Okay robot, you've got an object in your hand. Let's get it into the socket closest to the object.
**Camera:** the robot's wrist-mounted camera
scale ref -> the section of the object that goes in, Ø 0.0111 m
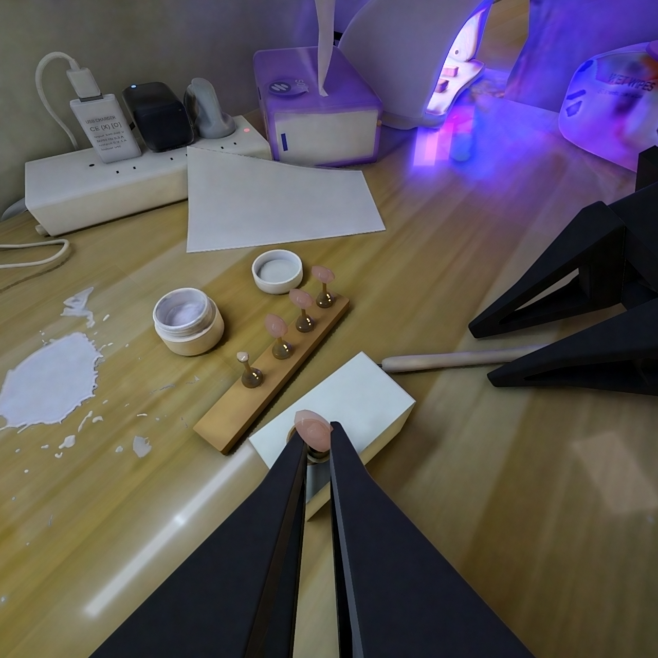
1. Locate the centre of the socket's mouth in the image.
(309, 441)
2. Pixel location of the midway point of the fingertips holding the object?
(318, 438)
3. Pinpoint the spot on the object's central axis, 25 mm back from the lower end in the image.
(316, 430)
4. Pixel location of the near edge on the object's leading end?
(321, 462)
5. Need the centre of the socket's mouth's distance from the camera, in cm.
12.6 cm
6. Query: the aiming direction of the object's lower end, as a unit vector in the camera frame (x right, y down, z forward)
[0.01, 0.51, 0.86]
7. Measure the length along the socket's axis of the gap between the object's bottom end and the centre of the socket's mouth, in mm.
3.1 mm
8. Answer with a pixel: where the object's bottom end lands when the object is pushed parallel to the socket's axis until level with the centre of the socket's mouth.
(319, 448)
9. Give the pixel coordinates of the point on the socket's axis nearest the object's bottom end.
(308, 438)
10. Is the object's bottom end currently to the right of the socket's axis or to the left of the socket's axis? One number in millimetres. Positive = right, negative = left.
3.4
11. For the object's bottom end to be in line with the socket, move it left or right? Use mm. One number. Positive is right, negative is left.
-3.4
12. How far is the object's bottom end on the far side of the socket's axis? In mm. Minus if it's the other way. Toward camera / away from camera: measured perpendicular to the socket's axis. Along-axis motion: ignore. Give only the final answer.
-3.4
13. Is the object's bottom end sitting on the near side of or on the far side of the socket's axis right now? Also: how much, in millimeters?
near side, 3.4 mm
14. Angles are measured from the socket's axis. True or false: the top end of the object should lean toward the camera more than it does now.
False
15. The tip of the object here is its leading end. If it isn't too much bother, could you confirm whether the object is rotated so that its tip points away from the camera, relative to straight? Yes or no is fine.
Yes
